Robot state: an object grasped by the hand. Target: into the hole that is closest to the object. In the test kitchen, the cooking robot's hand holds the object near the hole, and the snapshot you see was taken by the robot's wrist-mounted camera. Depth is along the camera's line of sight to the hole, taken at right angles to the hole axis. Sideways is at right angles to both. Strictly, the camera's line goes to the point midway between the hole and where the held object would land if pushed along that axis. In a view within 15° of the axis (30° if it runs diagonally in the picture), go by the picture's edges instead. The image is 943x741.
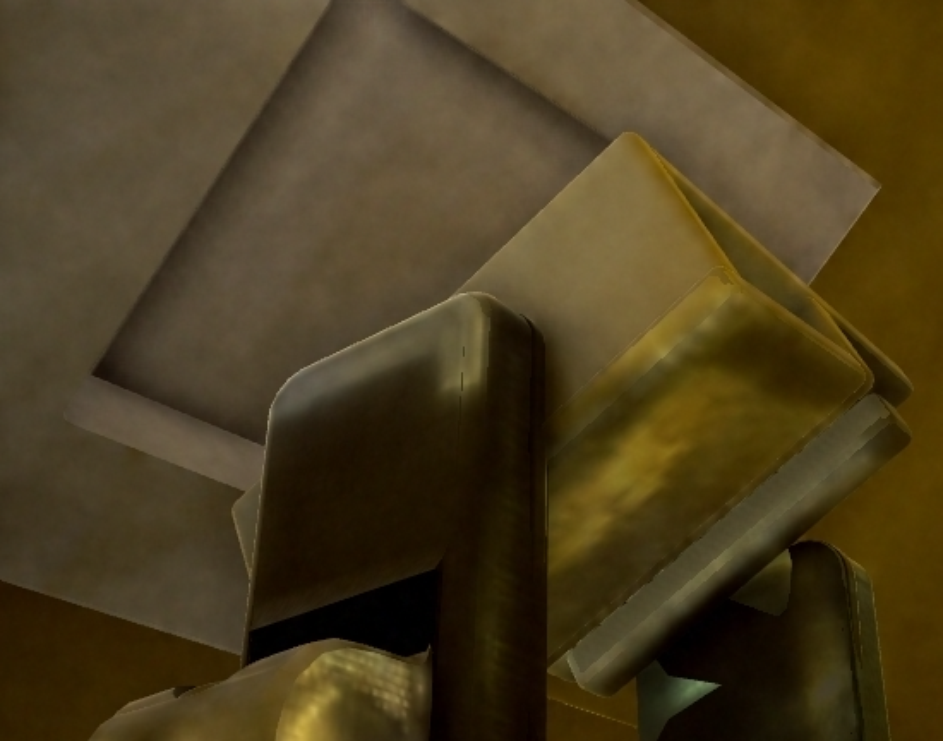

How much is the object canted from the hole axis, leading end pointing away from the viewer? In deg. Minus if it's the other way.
-9
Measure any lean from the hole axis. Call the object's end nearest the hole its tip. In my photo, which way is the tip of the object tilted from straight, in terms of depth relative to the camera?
Toward the camera
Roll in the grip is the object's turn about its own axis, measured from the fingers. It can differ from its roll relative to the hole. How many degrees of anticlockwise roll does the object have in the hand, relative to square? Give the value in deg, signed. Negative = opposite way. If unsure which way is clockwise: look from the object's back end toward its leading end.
1
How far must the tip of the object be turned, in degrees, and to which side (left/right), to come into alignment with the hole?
8 degrees, left
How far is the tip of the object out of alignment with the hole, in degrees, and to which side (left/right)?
8 degrees, right
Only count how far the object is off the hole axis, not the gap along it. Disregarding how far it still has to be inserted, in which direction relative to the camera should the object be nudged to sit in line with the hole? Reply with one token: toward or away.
toward
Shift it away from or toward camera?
Toward
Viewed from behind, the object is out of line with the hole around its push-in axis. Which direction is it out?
Clockwise
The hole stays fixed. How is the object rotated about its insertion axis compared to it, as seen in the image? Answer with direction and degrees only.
clockwise 7 degrees
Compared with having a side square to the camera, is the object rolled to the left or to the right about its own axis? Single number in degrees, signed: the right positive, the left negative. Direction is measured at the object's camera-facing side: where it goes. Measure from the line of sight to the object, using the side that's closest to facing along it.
-21
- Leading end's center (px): [588, 429]
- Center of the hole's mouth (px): [414, 309]
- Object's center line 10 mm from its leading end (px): [632, 512]
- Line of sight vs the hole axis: 31°
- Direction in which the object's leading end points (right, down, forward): [-0.38, -0.63, 0.67]
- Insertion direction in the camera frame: [-0.43, -0.46, 0.78]
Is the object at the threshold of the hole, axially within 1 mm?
No
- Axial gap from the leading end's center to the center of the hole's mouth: 18.1 mm
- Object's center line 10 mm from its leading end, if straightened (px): [638, 492]
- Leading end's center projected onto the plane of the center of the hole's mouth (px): [512, 334]
